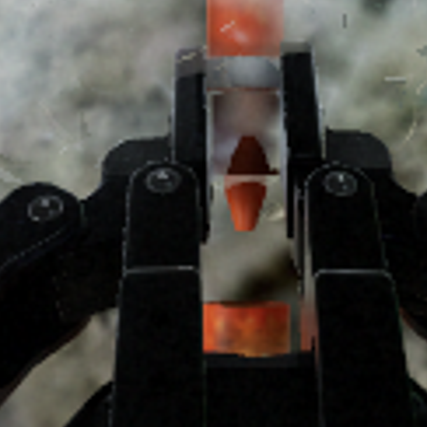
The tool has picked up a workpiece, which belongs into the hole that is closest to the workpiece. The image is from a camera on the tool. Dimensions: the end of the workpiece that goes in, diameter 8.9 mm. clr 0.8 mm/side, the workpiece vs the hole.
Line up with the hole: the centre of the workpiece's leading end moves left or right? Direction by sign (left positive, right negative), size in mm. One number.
-0.2
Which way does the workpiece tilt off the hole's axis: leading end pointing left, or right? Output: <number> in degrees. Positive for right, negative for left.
0
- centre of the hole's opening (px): (245, 303)
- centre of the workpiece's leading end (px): (245, 230)
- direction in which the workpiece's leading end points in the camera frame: [0.00, 0.98, -0.18]
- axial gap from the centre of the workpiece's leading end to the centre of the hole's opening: 15.2 mm
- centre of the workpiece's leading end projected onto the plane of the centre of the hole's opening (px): (244, 306)
